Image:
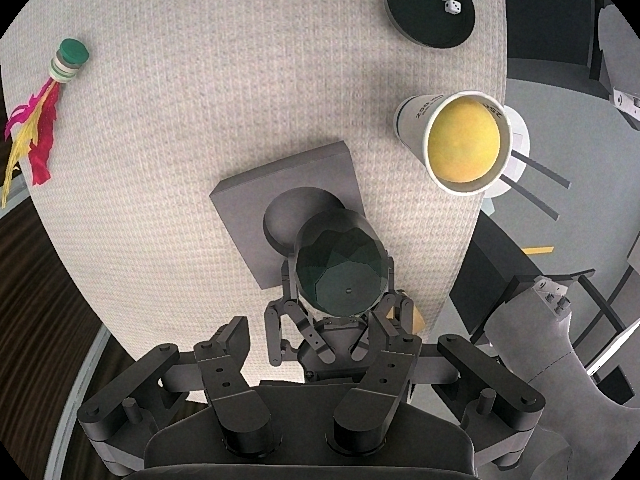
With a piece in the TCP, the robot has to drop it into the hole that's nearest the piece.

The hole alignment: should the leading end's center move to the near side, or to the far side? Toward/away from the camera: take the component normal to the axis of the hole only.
Near side

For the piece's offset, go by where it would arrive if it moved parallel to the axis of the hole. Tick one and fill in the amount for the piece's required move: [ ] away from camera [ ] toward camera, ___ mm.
Toward camera, 20.2 mm

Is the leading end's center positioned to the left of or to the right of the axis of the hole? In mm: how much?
25.2 mm right

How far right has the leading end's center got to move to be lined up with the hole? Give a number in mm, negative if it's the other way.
-25.2

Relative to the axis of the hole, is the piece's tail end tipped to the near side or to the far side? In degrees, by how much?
10.6° to the near side

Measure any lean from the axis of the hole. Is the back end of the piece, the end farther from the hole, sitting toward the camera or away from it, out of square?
Toward the camera
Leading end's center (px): x=336, y=248
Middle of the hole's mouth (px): x=306, y=227
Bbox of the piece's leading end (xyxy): [294, 208, 377, 284]
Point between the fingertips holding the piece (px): x=337, y=250
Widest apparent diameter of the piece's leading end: 84 px
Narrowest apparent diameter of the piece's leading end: 75 px
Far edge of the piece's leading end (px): x=339, y=284
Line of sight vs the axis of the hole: 31.2°
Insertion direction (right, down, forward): [-0.05, -0.56, 0.83]
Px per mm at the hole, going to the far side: 1.0
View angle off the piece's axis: 26.3°
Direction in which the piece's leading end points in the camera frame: [-0.06, -0.40, 0.92]
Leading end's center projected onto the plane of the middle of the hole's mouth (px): x=335, y=242
